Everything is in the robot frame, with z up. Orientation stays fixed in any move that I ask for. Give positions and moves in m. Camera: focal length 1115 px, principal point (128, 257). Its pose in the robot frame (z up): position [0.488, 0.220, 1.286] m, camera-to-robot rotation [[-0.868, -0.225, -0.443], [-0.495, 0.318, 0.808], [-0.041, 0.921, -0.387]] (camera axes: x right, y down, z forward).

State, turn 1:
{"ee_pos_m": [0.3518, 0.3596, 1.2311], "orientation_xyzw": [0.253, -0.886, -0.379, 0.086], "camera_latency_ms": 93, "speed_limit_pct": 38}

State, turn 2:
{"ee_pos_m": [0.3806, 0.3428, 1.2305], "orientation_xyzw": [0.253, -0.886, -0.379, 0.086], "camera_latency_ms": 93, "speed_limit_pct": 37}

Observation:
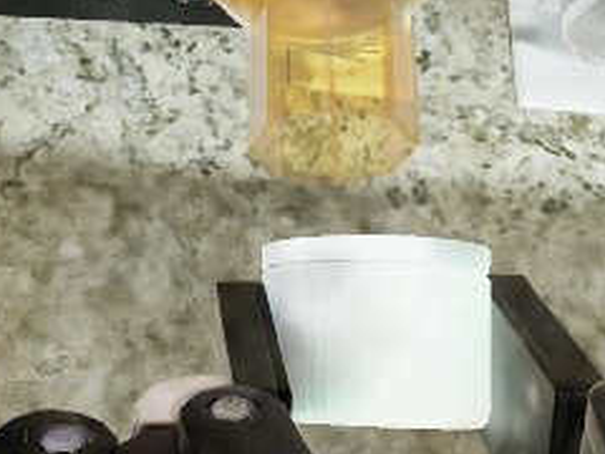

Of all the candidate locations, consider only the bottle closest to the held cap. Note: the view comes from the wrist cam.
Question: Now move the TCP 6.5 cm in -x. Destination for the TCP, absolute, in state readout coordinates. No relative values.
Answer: [0.3156, 0.3428, 1.2305]
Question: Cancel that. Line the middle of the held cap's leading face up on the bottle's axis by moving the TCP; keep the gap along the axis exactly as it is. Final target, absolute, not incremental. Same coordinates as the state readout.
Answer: [0.3796, 0.3521, 1.2305]
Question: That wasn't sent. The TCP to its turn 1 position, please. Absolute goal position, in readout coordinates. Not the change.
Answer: [0.3518, 0.3596, 1.2311]
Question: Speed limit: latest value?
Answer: 37%
